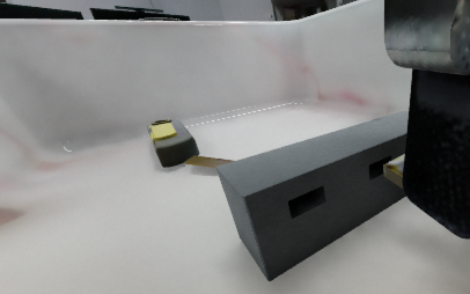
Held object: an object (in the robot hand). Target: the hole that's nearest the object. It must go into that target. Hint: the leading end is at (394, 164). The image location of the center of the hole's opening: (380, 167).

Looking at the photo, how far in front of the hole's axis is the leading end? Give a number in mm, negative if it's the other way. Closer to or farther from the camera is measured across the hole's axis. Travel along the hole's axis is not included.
0
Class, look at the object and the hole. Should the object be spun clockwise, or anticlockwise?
clockwise
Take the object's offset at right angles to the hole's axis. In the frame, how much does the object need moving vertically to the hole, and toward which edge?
2 mm, toward the bottom edge
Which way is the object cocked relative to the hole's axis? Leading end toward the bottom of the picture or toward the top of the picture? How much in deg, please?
8° up
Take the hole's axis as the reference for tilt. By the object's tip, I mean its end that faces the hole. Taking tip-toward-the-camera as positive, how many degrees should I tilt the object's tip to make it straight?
6 degrees
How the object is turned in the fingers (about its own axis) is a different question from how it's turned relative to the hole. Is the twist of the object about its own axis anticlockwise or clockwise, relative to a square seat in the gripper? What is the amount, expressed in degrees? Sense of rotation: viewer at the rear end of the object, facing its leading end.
11° anticlockwise
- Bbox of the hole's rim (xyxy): [368, 155, 391, 180]
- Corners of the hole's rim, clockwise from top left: (368, 165), (391, 155), (391, 169), (369, 180)
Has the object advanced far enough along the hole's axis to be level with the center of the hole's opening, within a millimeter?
No
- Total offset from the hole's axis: 2 mm
